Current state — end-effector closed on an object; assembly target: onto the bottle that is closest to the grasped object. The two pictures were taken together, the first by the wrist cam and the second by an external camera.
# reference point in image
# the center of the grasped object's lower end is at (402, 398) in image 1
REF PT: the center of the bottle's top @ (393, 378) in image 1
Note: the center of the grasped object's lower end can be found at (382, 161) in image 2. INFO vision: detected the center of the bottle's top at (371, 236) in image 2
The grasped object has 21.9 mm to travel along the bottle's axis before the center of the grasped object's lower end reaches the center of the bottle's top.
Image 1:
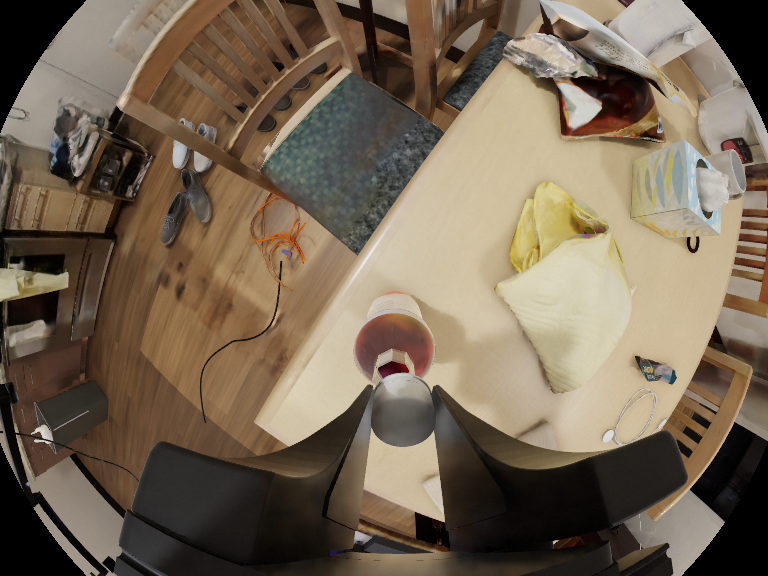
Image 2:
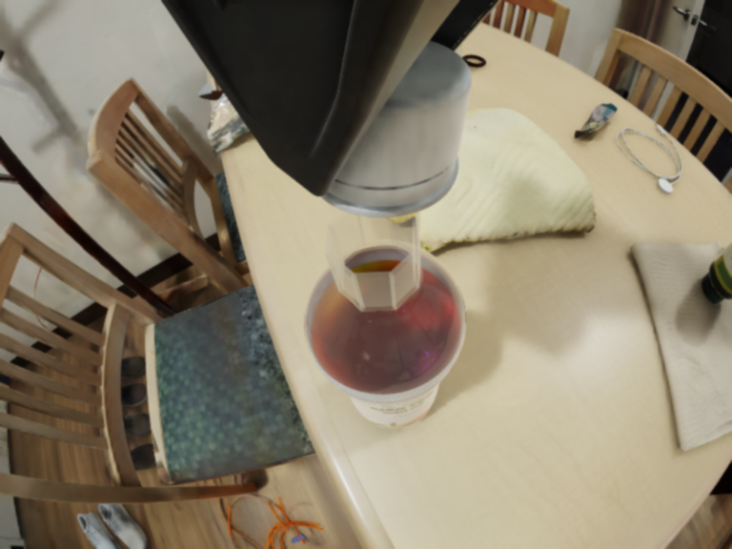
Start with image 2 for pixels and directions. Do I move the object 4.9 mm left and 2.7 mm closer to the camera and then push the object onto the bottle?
Not yet. Tilt the object's rear end 4° left and 2° farther from the camera, pivoting on its leading end. Then make that move, and guide it straight on.
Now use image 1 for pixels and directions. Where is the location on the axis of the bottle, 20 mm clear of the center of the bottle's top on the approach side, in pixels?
(392, 393)
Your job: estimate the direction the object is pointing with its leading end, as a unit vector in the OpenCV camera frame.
[0.04, -0.17, 0.99]
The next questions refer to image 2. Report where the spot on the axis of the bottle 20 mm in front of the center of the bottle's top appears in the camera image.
(361, 178)
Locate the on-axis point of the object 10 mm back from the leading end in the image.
(381, 122)
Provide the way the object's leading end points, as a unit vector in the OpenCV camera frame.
[0.05, 0.49, 0.87]
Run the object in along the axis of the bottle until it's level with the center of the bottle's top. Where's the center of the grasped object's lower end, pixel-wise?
(389, 225)
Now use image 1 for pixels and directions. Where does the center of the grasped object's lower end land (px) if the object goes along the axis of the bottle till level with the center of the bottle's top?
(401, 382)
